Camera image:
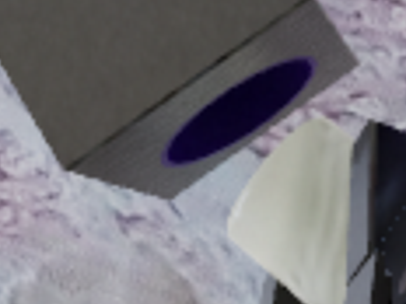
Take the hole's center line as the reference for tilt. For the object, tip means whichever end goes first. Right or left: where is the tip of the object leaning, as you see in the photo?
left
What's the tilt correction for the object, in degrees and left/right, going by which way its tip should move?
16° right
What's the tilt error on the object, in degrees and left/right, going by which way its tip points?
16° left
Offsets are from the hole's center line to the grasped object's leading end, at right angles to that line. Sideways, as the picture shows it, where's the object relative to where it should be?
Too far left
